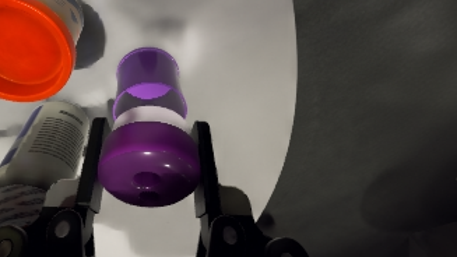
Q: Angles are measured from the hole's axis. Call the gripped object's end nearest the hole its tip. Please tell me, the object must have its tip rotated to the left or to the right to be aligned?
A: To the left.
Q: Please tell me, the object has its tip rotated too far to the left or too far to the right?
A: Too far to the right.
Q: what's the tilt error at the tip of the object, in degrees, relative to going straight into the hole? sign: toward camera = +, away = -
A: +5°
